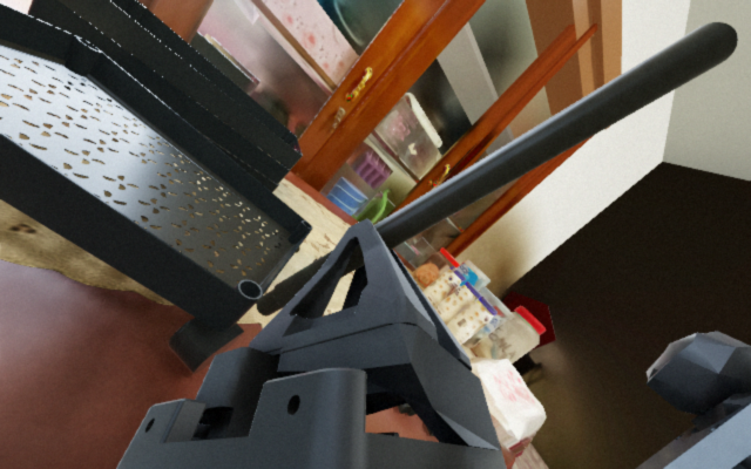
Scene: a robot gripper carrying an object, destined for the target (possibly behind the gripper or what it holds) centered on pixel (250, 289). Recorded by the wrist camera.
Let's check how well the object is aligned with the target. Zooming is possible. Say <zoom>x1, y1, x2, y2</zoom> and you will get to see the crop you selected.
<zoom>220, 250, 340, 370</zoom>
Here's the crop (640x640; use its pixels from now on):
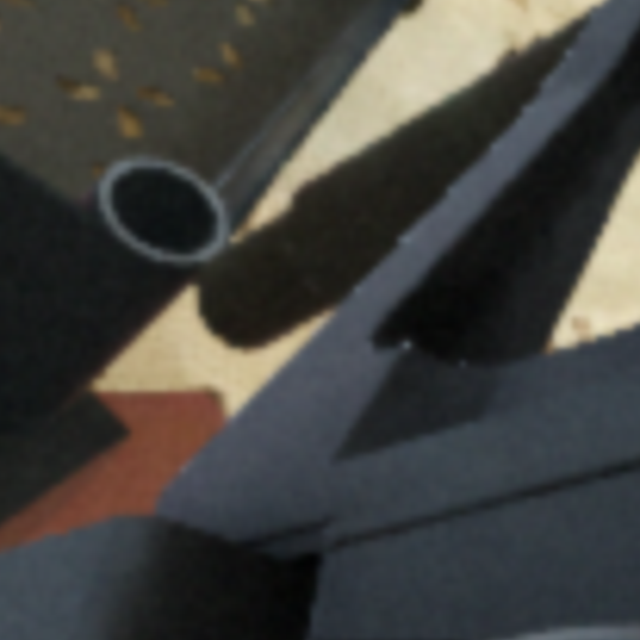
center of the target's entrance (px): (165, 209)
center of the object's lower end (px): (239, 300)
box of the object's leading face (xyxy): [191, 250, 283, 353]
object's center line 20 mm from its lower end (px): (356, 231)
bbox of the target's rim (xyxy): [112, 168, 216, 252]
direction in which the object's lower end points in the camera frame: [-0.83, 0.50, 0.25]
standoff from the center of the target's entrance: 3.3 mm
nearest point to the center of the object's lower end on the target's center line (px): (180, 193)
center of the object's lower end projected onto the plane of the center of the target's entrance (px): (223, 317)
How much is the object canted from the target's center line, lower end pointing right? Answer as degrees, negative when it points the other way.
-13
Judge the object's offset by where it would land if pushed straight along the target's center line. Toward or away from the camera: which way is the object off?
Toward the camera
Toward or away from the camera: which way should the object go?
Away from the camera
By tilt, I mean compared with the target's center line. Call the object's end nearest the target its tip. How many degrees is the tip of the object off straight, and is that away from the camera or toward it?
7°, away from the camera
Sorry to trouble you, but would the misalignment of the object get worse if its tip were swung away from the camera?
Yes
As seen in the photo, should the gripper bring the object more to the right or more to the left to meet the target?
It should bring it more to the left.
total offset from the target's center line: 17.2 mm
